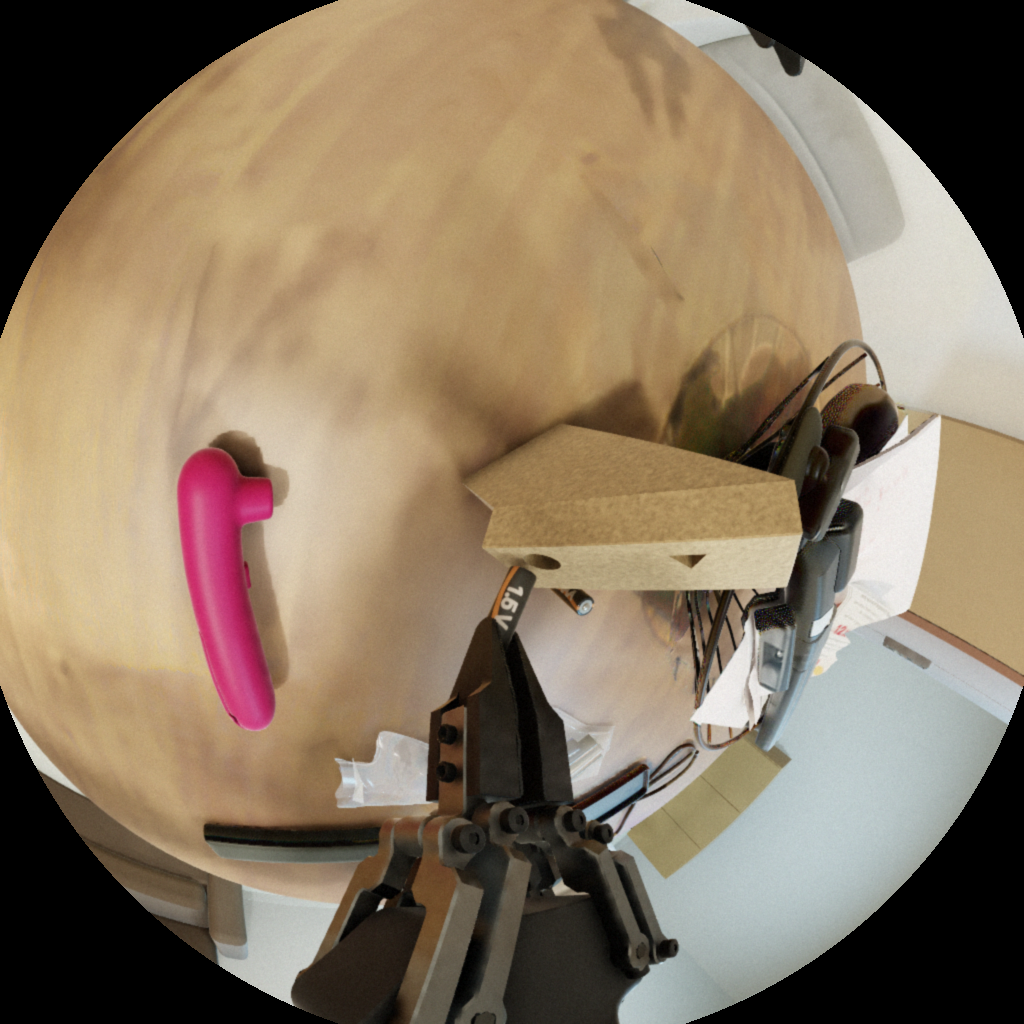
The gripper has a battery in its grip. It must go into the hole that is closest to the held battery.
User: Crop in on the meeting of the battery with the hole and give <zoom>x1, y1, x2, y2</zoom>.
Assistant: <zoom>470, 510, 600, 640</zoom>
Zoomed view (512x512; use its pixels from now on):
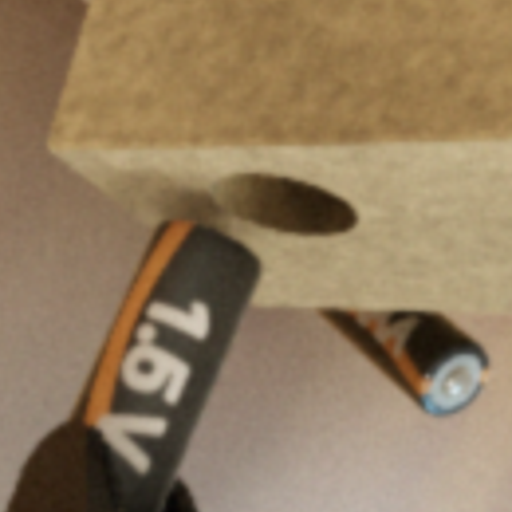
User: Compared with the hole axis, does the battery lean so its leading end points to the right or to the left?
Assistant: Right
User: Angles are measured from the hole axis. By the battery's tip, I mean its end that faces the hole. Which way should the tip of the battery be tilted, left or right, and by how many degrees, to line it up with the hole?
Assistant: Left, 9 degrees
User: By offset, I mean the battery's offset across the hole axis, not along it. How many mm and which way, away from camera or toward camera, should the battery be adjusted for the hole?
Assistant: 5 mm toward the camera.
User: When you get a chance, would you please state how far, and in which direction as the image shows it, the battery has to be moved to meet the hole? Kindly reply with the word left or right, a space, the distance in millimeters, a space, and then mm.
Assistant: right 5 mm
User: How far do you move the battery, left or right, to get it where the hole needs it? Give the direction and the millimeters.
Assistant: 5 mm right
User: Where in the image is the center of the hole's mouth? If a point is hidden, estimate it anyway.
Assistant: (283, 205)
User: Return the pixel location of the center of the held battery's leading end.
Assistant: (212, 242)
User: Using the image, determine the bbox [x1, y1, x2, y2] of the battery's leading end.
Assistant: [158, 213, 266, 269]
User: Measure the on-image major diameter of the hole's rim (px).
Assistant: 151
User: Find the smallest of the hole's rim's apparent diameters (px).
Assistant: 54
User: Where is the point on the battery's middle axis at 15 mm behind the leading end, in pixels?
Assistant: (145, 393)
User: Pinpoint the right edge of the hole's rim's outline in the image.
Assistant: (357, 223)
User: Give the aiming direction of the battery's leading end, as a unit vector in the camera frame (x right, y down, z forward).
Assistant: [0.39, -0.81, 0.43]
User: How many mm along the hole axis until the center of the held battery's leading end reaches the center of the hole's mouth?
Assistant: 3 mm
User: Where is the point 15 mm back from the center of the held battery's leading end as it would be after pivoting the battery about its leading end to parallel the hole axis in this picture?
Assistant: (171, 402)
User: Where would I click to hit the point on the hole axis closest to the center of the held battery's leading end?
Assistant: (276, 237)
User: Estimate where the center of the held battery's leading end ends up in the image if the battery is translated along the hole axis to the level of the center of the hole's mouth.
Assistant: (219, 212)
